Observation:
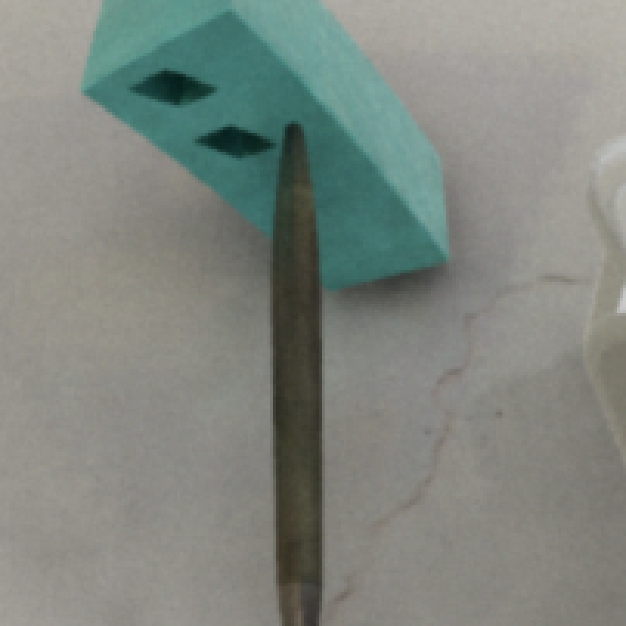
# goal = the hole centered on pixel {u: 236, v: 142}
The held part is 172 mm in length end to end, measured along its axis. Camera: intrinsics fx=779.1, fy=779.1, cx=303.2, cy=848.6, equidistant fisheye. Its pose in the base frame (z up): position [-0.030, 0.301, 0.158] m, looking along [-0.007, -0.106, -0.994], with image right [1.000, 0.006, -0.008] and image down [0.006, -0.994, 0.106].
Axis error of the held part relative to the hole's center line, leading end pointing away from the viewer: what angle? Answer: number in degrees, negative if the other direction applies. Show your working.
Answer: If it were straight, the held part would be seen about 43° from end-on
It's seen about 38° from end-on
Its back end leans 43 - 38 = 5° toward the viewer, so its leading end points away from the viewer
Answer: 5

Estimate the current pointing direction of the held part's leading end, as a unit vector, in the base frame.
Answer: [-0.02, 1.00, -0.08]

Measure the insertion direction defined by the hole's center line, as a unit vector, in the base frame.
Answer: [0.00, 1.00, 0.00]

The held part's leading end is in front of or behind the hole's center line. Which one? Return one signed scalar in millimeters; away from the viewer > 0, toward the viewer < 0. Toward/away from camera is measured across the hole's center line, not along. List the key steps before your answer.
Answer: Leading end at (293,124), hole at (236,142)
Gap along the axis ≈ 2.7 mm
Pushed straight in, it lands at (293,115)
Its miss has a component of 28.7 px toward the viewer
Scale that way ≈ 3.78 px/mm
Offset = 28.7 / 3.78 = 7.6 mm
Answer: -7.6

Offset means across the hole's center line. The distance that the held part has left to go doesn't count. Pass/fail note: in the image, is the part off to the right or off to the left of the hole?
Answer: Off to the right

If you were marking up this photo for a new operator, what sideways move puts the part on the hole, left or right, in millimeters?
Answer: Left, 9.4 mm

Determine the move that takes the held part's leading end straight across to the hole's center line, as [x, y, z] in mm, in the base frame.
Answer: [-10.0, 0.0, -6.8]

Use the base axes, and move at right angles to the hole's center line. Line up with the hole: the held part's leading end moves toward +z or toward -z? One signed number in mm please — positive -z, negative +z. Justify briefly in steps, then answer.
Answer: Move to the right ≈ -9.4 mm, along [1.00, 0.00, -0.08]
Move away from the viewer ≈ 7.6 mm, along [-0.08, 0.00, -1.00]
z: -9.4 × -0.08 + 7.6 × -1.0 = -6.8 mm
Answer: 6.8
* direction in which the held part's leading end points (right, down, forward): [-0.01, -1.00, -0.03]
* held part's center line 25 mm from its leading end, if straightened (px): (291,228)
